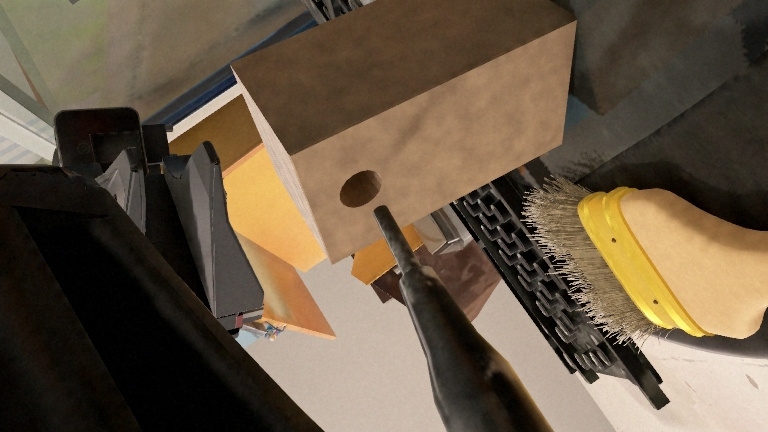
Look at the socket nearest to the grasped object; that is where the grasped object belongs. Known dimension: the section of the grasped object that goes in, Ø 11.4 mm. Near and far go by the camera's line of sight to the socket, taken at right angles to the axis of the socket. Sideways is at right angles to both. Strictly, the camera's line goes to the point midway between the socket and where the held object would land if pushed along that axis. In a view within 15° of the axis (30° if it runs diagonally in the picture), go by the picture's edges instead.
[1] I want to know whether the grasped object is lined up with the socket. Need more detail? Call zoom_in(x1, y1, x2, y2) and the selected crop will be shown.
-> zoom_in(300, 150, 500, 350)
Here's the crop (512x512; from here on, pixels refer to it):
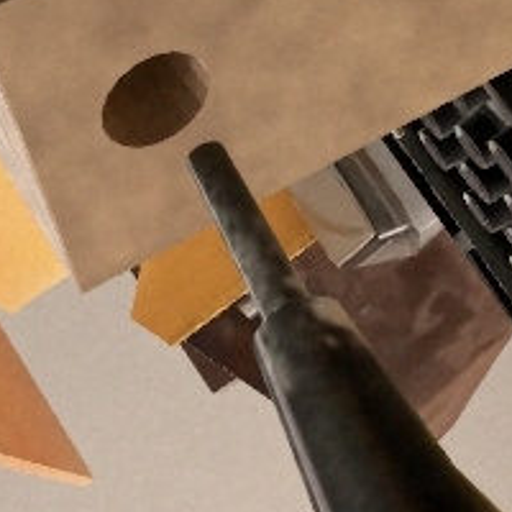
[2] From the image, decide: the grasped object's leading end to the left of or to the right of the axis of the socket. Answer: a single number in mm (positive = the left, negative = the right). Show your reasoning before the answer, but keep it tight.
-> Leading end at (205, 156), socket at (156, 100)
Gap along the axis ≈ 9.4 mm
Pushed straight in, it lands at (164, 101)
Its miss has a component of 6.6 px to the right
Scale that way ≈ 9.32 px/mm
Offset = 6.6 / 9.32 = 0.7 mm
=> -0.7
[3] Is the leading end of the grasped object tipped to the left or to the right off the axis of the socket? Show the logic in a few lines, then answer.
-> Leading end at (205, 156)
30 mm back along its center line: (328, 386)
If it were straight, that would be at (359, 363)
The difference has a component of 38.4 px to the left
At about 10.98 px/mm, that's 38.4 / 10.98 = 3.5 mm
Its tail end leans asin(3.5 / 30) = 7° that way, so its leading end points to the right
=> right
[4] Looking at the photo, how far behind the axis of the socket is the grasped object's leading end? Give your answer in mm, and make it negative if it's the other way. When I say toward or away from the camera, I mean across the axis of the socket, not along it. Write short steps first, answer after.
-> Leading end at (205, 156), socket at (156, 100)
Gap along the axis ≈ 9.4 mm
Pushed straight in, it lands at (164, 101)
Its miss has a component of 5.7 px away from the viewer
Scale that way ≈ 6.17 px/mm
Offset = 5.7 / 6.17 = 0.9 mm
=> 0.9
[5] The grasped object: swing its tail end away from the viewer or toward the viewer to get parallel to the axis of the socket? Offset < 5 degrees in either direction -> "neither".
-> neither
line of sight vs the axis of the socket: 49 degrees
